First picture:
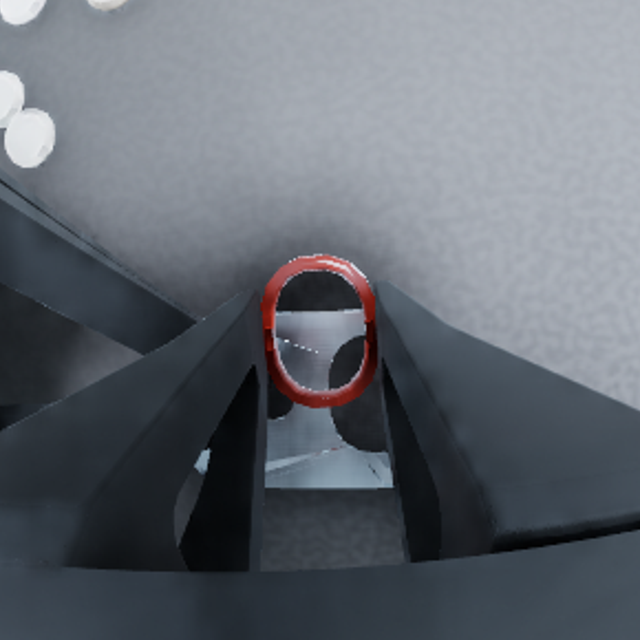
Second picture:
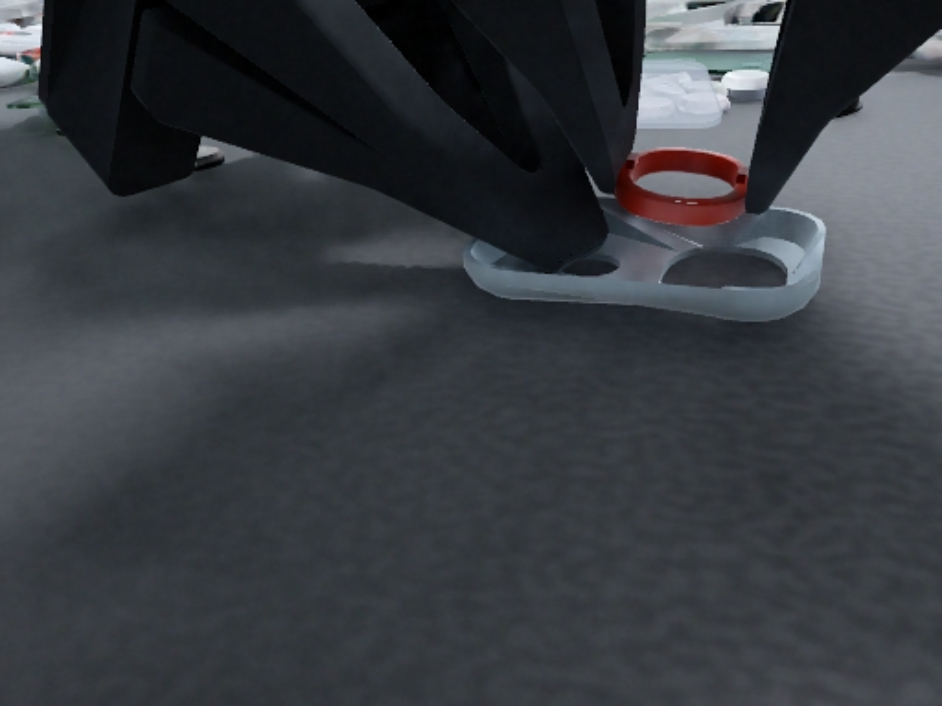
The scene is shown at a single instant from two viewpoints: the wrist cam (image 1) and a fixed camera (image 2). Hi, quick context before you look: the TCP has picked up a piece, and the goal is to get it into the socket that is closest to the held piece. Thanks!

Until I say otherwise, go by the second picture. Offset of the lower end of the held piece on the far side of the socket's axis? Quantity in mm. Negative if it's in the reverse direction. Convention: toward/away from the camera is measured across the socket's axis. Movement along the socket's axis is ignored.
14.2
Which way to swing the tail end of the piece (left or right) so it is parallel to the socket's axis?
left
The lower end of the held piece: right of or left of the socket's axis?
right
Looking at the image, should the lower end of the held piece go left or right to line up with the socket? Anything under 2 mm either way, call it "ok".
left
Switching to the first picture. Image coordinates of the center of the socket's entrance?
(309, 403)
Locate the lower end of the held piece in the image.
(320, 330)
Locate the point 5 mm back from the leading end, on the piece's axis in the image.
(319, 335)
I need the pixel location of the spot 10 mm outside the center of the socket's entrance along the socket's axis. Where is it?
(301, 418)
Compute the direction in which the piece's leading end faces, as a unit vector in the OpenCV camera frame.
[-0.02, -0.10, 0.99]
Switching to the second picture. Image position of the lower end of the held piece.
(682, 195)
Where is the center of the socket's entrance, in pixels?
(644, 239)
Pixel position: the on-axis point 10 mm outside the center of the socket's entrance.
(645, 177)
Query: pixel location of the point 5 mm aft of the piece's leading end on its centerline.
(686, 166)
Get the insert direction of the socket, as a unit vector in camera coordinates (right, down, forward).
[0.06, 0.89, 0.46]
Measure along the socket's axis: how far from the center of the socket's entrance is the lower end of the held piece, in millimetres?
2.5 mm
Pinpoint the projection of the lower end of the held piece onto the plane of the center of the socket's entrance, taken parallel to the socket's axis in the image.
(681, 209)
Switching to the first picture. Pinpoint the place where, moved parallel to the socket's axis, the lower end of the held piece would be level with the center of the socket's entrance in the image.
(322, 328)
